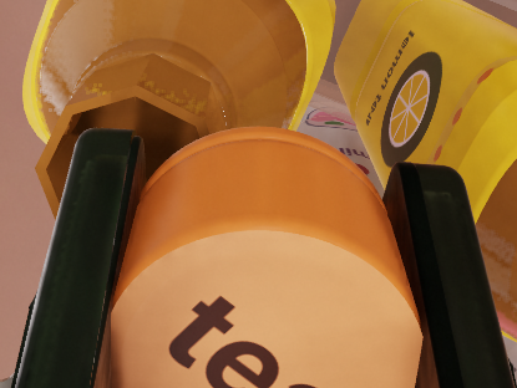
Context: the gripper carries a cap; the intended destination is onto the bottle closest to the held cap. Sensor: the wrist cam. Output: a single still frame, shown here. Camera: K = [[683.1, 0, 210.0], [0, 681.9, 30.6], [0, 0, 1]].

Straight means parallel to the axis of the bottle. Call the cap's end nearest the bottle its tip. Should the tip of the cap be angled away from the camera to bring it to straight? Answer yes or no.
yes

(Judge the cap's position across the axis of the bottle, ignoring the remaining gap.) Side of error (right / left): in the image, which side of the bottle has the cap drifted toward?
Right

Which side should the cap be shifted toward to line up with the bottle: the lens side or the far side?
the lens side

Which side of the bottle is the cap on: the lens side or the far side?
the far side
